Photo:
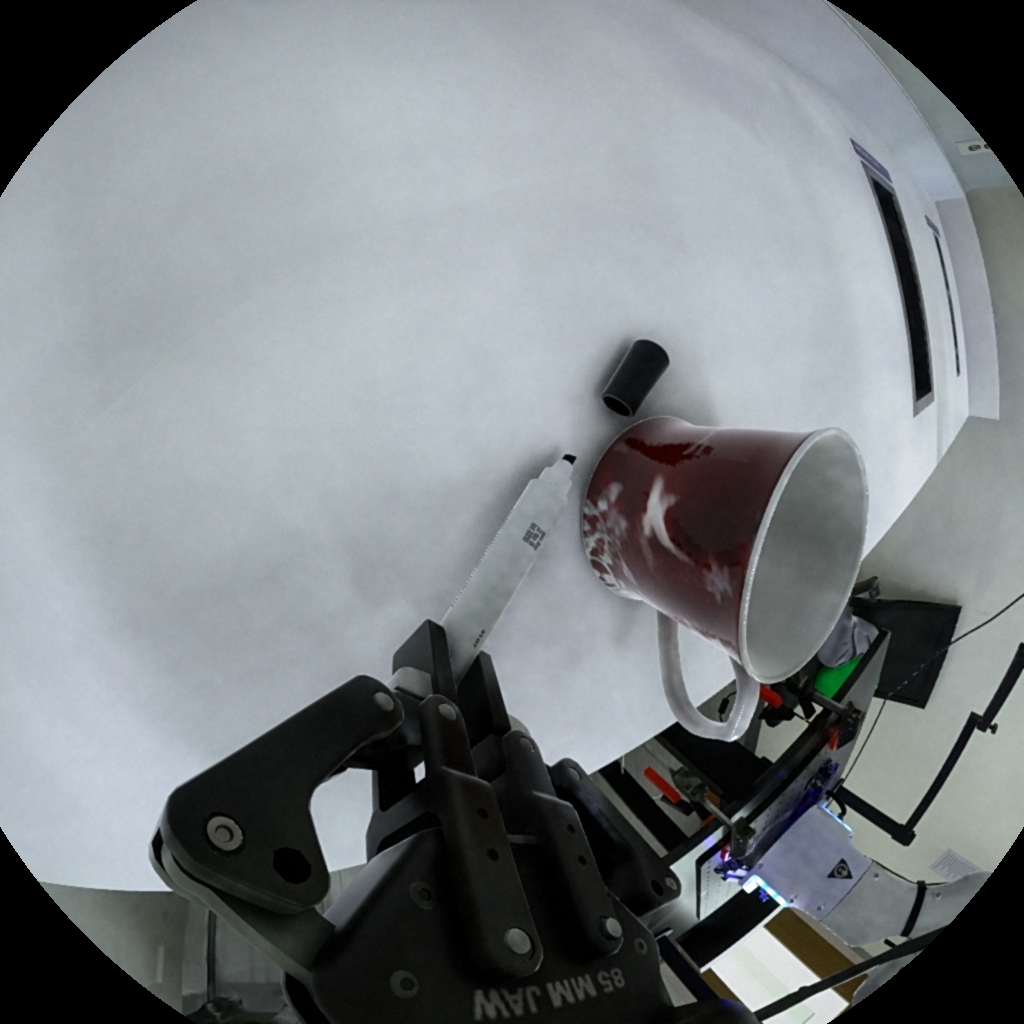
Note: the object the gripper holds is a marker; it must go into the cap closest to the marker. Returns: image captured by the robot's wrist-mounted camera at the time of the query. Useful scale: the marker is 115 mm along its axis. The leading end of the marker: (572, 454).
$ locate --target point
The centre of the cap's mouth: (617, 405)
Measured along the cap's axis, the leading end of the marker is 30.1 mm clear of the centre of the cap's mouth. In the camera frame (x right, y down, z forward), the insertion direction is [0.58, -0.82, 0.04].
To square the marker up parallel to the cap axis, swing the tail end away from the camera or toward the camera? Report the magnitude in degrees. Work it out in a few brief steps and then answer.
If it were straight, the marker would be seen about 76° from end-on
It's seen about 61° from end-on
Its tail end leans 76 - 61 = 15° toward the camera, so its leading end points away from the camera
=> away, 15°

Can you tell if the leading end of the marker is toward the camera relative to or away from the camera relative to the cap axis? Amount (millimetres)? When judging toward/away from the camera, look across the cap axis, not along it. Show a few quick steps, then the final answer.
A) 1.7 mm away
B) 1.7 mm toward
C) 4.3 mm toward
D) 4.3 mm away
Leading end at (572, 454), cap at (617, 405)
Gap along the axis ≈ 30.1 mm
Pushed straight in, it lands at (612, 397)
Its miss has a component of 3.9 px toward the camera
Scale that way ≈ 0.91 px/mm
Offset = 3.9 / 0.91 = 4.3 mm
=> C

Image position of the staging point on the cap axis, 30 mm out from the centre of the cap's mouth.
(579, 461)

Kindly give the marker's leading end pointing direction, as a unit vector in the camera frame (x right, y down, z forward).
[0.51, -0.80, 0.31]

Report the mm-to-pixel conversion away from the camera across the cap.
0.9

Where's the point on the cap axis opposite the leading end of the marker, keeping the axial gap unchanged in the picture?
(578, 461)

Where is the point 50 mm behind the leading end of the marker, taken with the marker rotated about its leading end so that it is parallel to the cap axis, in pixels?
(500, 557)
